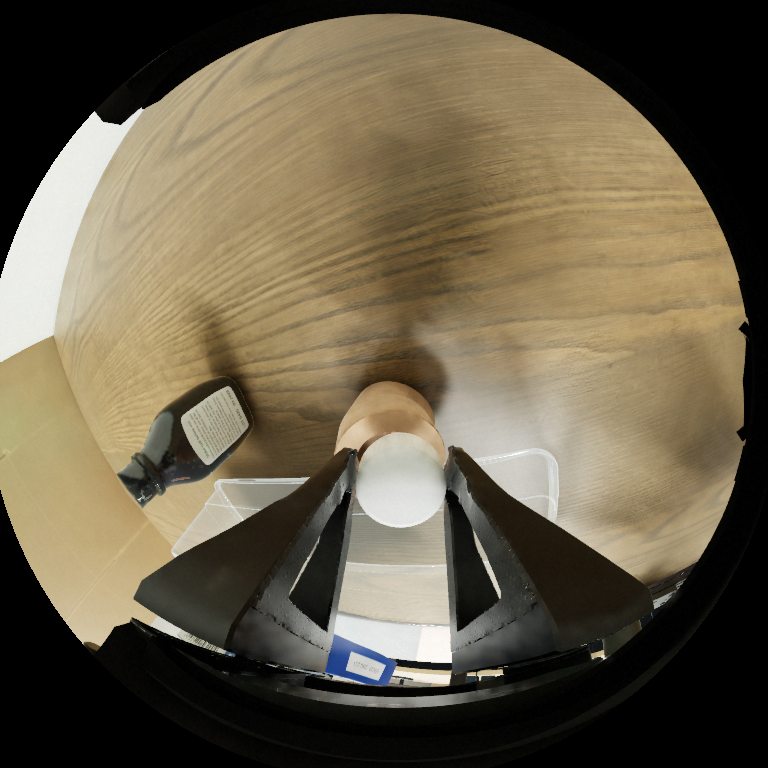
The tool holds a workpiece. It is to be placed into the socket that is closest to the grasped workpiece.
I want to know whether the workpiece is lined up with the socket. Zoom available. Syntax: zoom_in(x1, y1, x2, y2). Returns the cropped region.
zoom_in(310, 360, 480, 530)
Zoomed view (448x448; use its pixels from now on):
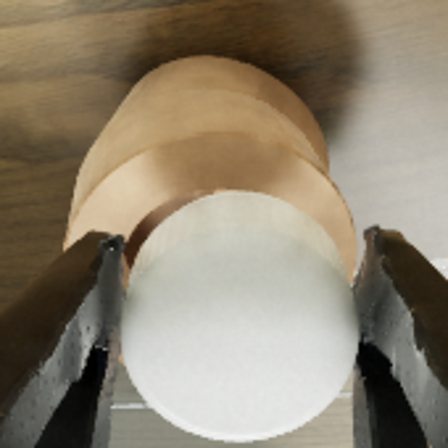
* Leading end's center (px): (238, 285)
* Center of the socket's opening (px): (212, 272)
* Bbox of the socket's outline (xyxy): [119, 189, 303, 346]
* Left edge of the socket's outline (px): (121, 290)
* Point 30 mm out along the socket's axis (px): (233, 384)
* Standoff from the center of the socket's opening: 15.5 mm
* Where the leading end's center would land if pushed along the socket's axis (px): (226, 236)
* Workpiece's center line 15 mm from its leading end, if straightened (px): (252, 345)

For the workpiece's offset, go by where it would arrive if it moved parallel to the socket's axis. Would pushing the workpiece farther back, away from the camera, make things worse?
No

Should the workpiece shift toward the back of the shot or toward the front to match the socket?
Toward the back

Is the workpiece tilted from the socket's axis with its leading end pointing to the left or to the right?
Right

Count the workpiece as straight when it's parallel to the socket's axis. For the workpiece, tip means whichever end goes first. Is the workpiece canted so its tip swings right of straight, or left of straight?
Right

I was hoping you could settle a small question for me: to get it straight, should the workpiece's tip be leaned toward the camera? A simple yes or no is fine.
Yes

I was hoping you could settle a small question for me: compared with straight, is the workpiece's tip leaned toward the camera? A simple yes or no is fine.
No
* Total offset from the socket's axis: 7.3 mm
